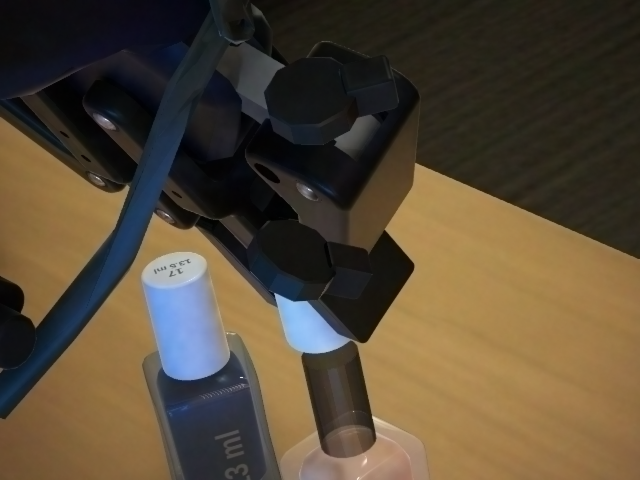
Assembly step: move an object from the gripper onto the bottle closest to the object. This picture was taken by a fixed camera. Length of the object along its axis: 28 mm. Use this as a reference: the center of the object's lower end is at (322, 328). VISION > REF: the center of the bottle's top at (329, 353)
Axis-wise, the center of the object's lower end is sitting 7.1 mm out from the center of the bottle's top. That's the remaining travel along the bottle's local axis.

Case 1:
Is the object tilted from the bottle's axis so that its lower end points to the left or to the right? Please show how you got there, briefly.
Lower end at (322, 328)
10 mm back along its center line: (314, 295)
If it were straight, that would be at (314, 292)
The difference has a component of 1.5 px to the left
At about 4.46 px/mm, that's 1.5 / 4.46 = 0.3 mm
Its rear end leans asin(0.3 / 10) = 2° that way, so its lower end points to the right
So: right

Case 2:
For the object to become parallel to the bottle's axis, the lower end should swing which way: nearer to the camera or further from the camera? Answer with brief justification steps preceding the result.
If it were straight, the object would be seen about 58° from end-on
It's seen about 51° from end-on
Its rear end leans 58 - 51 = 7° nearer to the camera, so its lower end points further from the camera
So: nearer
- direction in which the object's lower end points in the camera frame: [0.20, 0.77, 0.60]
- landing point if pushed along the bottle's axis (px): (328, 354)
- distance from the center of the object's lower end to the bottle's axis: 0.5 mm
